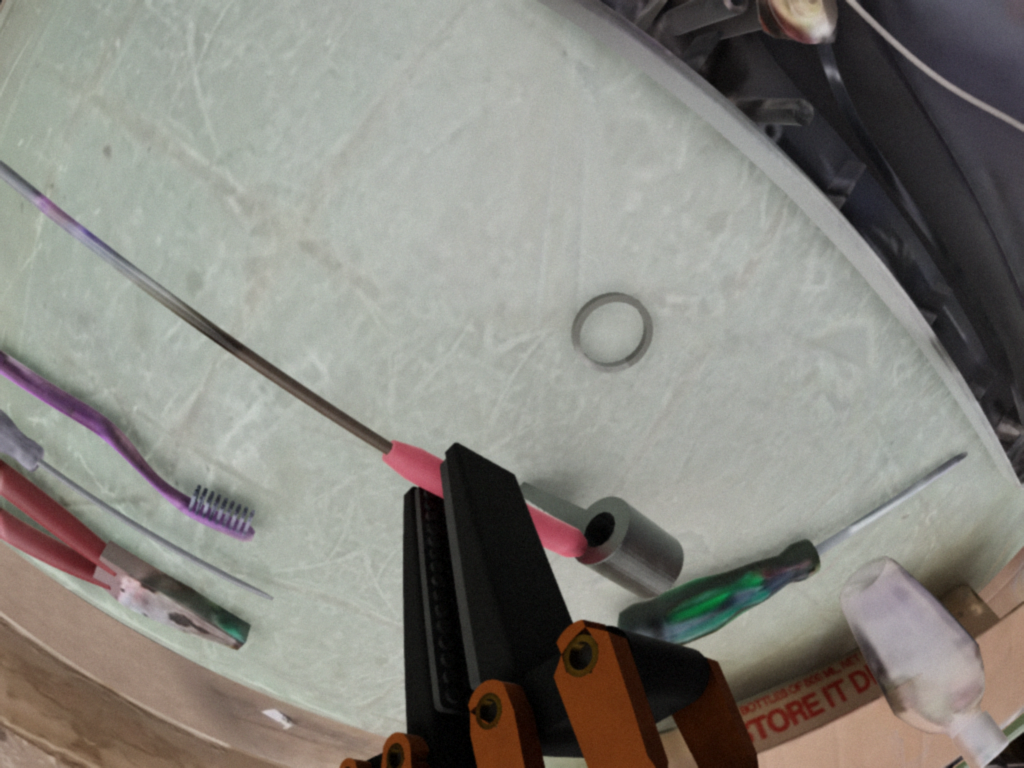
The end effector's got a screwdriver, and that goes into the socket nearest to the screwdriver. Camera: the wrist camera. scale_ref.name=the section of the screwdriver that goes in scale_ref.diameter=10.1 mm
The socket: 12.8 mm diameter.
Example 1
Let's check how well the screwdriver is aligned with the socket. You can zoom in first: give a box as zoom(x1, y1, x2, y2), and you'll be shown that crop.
zoom(530, 490, 660, 620)
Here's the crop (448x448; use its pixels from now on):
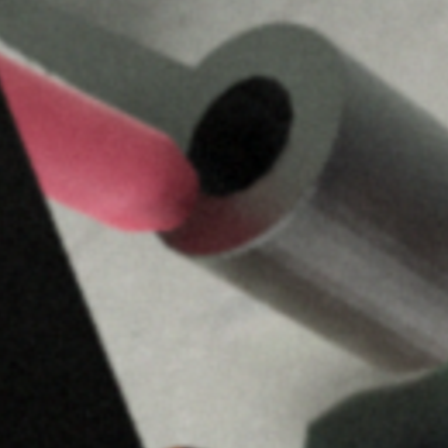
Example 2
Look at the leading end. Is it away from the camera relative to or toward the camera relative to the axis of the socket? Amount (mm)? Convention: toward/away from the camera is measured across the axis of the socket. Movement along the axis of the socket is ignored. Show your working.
Leading end at x=170, y=196, socket at x=238, y=136
Gap along the axis ≈ 1.0 mm
Pushed straight in, it lands at x=177, y=200
Its miss has a component of 15.9 px away from the camera
Scale that way ≈ 6.81 px/mm
Offset = 15.9 / 6.81 = 2.3 mm
Final answer: Away, 2.3 mm
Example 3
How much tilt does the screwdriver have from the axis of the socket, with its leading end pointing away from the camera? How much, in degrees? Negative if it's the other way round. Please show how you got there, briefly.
If it were straight, the screwdriver would be seen about 50° from end-on
It's seen about 46° from end-on
Its tail end leans 50 - 46 = 4° toward the camera, so its leading end points away from the camera
Final answer: 4
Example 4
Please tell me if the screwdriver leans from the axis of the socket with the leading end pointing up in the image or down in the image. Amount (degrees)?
Up, 4°
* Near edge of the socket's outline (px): x=277, y=159
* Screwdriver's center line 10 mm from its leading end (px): x=99, y=160
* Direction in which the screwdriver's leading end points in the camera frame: [0.71, 0.51, 0.48]
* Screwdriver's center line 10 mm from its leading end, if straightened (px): x=98, y=151
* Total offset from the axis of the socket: 8.5 mm
